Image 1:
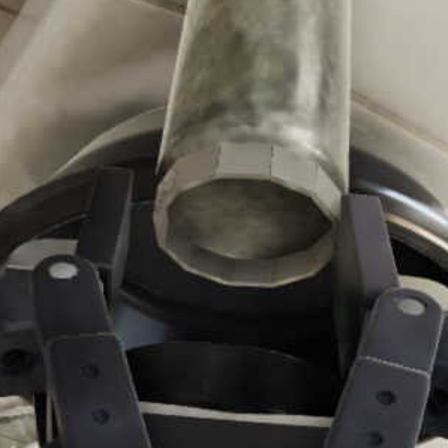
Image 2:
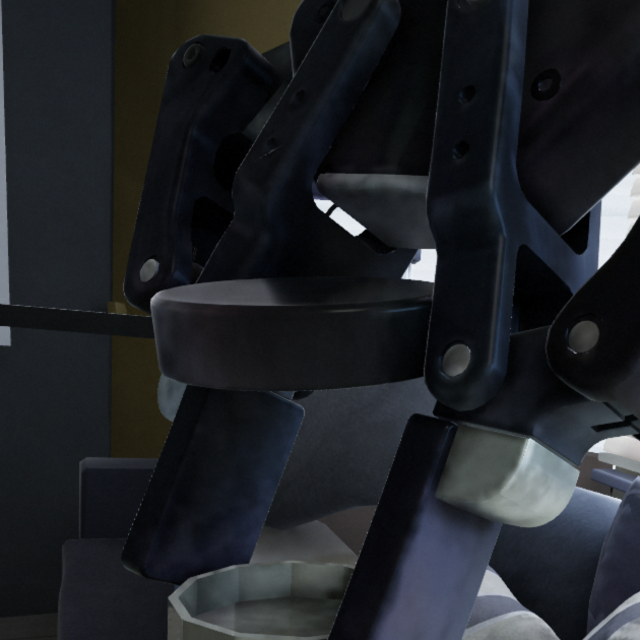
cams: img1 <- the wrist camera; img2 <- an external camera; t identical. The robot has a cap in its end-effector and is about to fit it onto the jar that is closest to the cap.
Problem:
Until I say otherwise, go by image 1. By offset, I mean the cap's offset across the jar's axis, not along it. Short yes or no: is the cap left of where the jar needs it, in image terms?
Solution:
Yes
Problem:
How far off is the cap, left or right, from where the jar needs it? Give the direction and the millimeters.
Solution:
1.6 mm left
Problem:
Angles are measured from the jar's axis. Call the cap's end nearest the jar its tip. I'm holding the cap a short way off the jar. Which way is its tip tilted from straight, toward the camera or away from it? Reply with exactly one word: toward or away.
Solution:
toward
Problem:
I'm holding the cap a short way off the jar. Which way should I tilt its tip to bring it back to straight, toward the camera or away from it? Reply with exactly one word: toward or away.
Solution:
away
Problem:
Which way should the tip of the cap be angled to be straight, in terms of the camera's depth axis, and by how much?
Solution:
Away from the camera, 8.8°
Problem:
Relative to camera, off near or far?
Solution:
Near
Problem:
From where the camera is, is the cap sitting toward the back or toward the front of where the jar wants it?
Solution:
front
